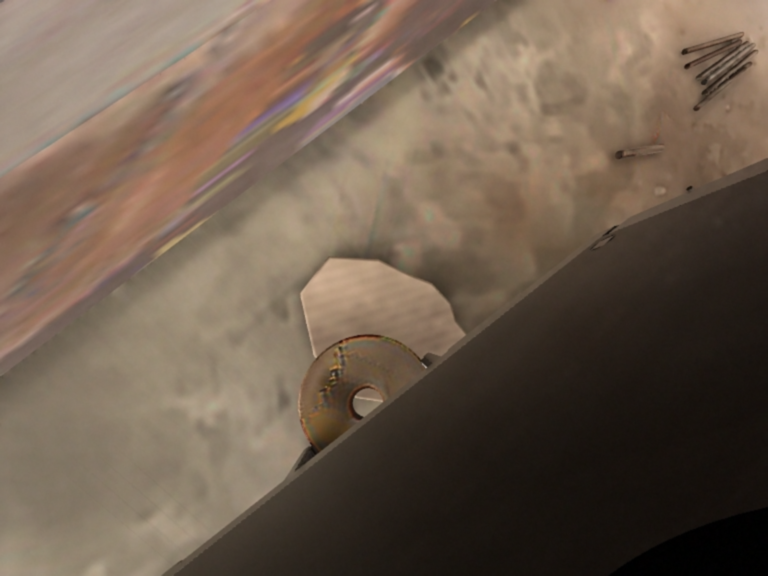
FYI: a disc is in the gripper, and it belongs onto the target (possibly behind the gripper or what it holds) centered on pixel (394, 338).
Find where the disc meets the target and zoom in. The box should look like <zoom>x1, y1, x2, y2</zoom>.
<zoom>100, 136, 540, 576</zoom>
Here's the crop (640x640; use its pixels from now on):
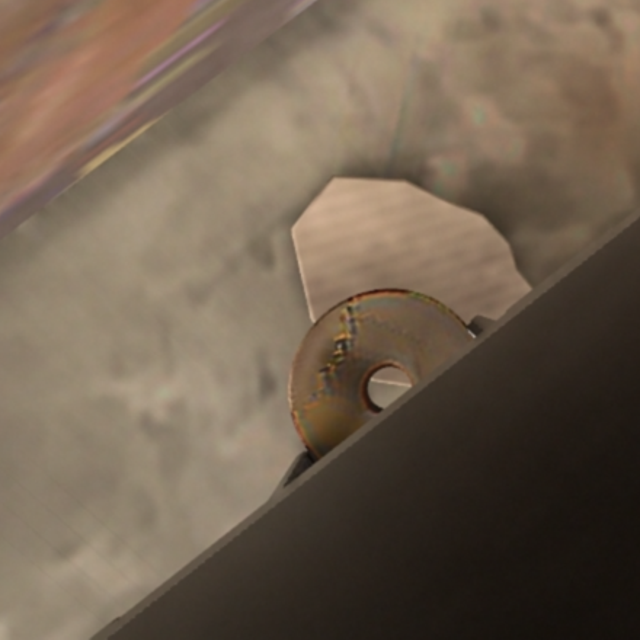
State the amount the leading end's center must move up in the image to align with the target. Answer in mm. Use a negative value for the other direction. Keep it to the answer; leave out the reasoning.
26.2
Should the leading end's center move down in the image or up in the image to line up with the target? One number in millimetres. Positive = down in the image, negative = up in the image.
-26.2
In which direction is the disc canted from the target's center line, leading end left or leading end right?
right
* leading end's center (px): [389, 387]
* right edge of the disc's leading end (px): [485, 383]
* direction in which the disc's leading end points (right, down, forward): [-0.09, 0.01, 1.00]
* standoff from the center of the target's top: 37.6 mm
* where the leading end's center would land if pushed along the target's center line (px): [375, 356]
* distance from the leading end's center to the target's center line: 35.5 mm
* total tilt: 7 degrees
